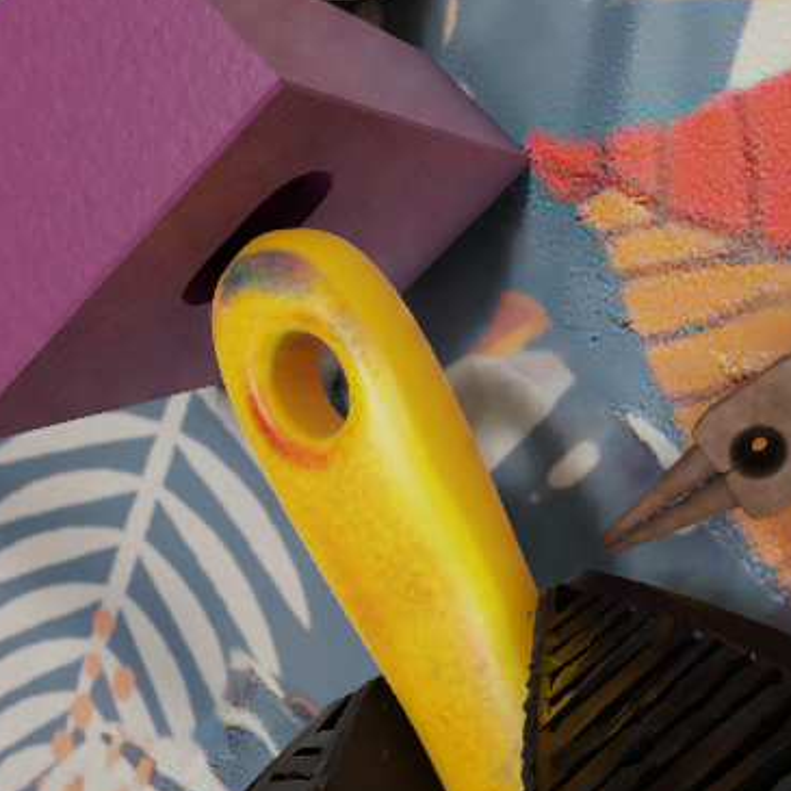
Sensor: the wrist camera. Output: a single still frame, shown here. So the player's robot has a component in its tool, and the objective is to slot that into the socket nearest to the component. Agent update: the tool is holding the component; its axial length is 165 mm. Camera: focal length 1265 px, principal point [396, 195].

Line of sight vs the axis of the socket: 74°
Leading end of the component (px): [260, 235]

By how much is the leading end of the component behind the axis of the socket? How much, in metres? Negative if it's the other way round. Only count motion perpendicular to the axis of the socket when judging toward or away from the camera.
-0.0102

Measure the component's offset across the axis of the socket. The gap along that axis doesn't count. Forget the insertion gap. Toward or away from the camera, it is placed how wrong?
Too much toward the camera
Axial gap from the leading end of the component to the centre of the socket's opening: 0.0028 m
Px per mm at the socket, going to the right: 9.4
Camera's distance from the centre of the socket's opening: 13.6 cm

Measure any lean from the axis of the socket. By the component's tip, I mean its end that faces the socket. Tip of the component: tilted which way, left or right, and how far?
15° to the right
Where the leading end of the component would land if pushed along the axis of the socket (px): [242, 215]
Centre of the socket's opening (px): [259, 239]
